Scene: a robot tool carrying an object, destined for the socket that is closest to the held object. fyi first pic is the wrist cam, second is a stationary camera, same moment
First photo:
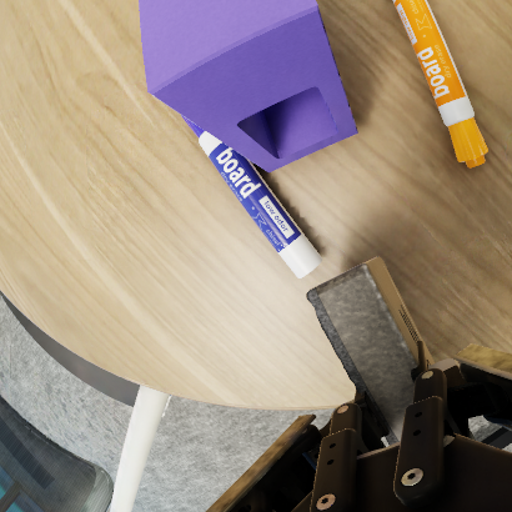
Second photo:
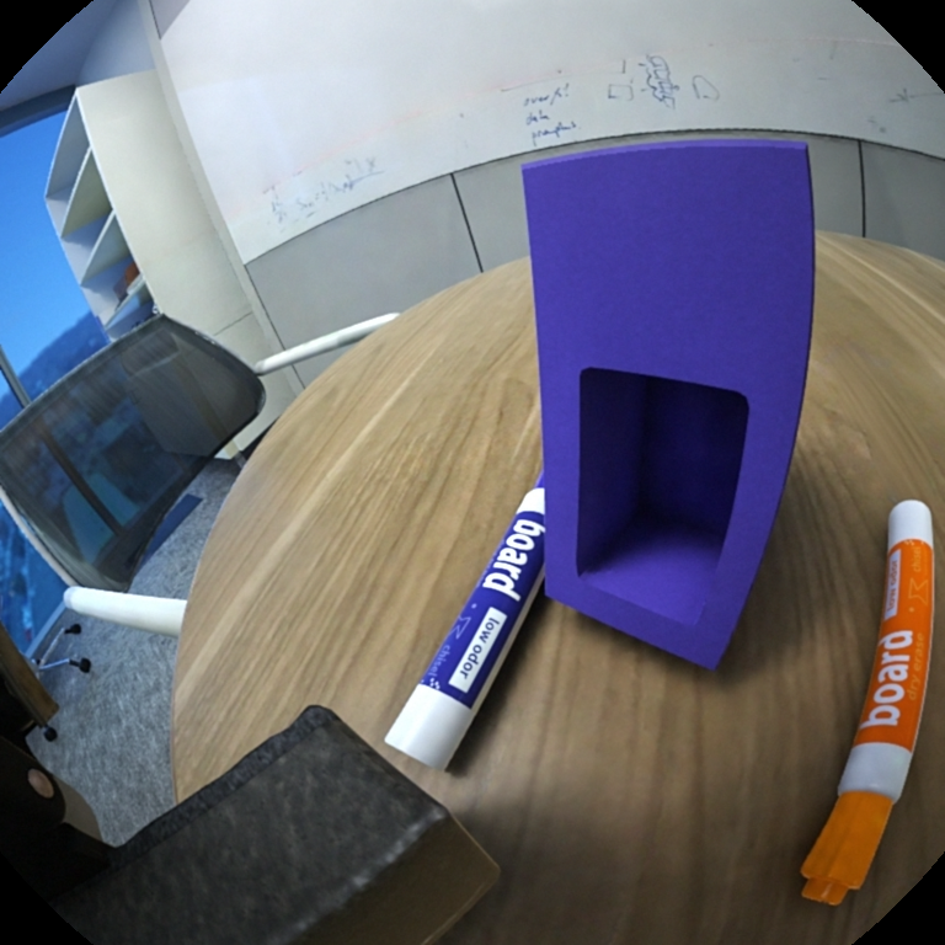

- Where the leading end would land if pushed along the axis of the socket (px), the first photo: (300, 156)
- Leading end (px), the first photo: (346, 271)
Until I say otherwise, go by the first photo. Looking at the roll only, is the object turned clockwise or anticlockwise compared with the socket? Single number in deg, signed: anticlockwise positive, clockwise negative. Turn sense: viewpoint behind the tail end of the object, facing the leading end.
5.2
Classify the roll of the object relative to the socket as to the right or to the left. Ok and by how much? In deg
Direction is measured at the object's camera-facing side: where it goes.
Left, 5.2°
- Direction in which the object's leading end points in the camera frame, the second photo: [0.64, -0.44, 0.64]
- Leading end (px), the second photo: (424, 804)
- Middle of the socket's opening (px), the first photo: (294, 128)
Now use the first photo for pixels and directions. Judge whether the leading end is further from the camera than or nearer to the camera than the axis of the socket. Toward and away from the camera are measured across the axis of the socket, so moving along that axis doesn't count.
Further
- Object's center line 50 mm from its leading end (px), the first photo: (393, 362)
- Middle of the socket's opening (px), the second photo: (648, 508)
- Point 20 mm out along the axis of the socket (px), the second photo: (601, 566)
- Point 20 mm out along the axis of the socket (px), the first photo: (310, 171)
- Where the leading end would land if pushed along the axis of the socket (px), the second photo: (605, 614)
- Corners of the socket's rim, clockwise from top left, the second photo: (578, 364), (753, 394), (696, 629), (574, 578)
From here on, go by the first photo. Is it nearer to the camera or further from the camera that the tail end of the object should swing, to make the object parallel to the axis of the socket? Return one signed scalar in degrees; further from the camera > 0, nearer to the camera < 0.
-1.0
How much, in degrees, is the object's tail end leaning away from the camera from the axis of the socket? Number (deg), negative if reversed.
1.0
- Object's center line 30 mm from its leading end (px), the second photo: (309, 903)
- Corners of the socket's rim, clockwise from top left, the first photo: (233, 124), (317, 84), (340, 132), (278, 160)
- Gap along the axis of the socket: 61.4 mm
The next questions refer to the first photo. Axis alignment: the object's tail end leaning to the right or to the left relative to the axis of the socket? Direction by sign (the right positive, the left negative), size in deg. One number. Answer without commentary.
3.4
